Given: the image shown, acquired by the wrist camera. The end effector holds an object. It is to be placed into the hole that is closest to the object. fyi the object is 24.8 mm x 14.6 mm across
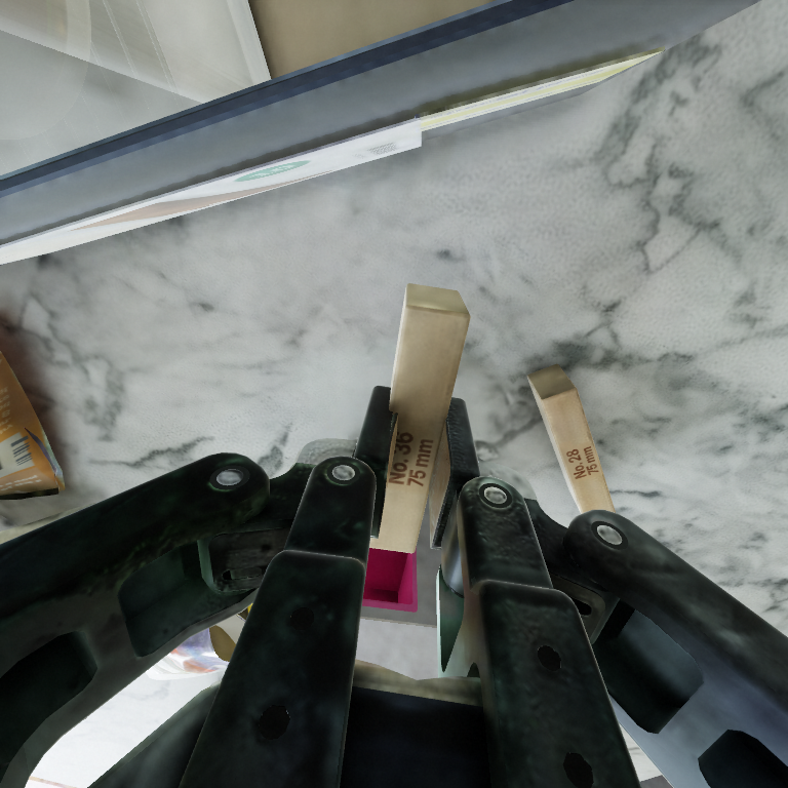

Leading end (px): [392, 521]
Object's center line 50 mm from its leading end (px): [418, 387]
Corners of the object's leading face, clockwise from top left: [373, 492], [413, 498], [414, 555], [366, 548]
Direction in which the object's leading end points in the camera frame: [-0.14, 0.88, 0.45]
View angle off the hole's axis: 38 deg
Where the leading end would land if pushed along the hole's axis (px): [382, 569]
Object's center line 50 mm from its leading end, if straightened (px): [420, 389]
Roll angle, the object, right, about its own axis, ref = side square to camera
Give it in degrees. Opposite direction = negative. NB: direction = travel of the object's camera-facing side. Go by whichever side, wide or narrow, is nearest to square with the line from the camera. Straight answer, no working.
6
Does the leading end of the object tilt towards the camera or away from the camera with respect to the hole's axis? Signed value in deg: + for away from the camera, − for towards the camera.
-1
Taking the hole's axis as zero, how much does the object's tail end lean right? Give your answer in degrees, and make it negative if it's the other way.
-1
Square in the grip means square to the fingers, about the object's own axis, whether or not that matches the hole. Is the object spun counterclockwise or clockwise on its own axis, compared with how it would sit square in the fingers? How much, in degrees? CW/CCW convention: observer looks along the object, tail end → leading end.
Counterclockwise, 1 deg
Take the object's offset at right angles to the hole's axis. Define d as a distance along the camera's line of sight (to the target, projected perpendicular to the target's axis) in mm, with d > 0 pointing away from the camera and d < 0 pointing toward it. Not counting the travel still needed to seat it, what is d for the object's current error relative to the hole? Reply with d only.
-2
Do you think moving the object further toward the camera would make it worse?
Yes
